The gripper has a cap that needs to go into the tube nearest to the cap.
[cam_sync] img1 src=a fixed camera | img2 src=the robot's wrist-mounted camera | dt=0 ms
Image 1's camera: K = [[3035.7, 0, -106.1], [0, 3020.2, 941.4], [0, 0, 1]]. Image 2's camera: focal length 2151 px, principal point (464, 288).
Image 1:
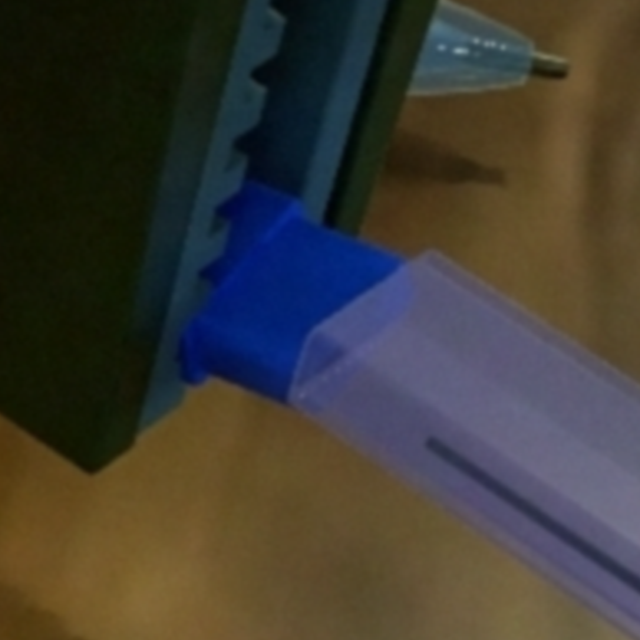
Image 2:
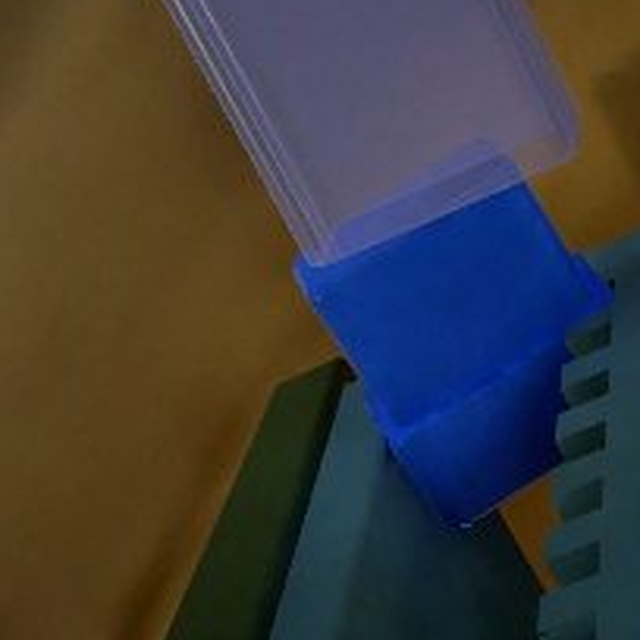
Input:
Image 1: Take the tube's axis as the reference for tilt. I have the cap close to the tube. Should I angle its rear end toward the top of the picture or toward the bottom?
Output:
Top

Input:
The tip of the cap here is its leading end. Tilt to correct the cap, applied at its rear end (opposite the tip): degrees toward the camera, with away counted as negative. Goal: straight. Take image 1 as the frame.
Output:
8°

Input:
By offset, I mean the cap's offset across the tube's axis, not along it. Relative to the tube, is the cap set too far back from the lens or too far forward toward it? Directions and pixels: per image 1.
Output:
Too far back from the lens, 4.2 mm.
